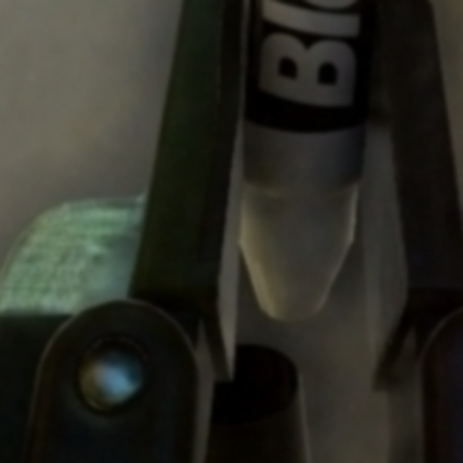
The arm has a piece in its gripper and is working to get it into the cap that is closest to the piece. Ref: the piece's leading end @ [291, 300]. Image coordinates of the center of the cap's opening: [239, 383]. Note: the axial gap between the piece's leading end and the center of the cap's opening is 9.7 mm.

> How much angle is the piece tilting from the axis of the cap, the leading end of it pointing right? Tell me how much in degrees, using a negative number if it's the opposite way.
-5

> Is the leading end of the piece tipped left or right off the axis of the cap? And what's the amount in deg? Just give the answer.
5° left

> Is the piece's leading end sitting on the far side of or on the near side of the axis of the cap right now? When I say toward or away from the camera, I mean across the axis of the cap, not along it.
far side

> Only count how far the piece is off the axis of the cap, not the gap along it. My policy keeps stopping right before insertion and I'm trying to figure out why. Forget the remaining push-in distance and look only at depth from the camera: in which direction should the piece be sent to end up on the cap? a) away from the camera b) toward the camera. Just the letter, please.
b

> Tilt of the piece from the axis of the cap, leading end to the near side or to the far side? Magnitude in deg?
2° to the far side

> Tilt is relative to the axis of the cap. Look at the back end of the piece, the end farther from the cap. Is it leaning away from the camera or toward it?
Toward it
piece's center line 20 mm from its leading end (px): [300, 159]
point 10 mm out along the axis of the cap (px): [236, 314]
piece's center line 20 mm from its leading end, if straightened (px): [287, 157]
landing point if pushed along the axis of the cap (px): [293, 366]
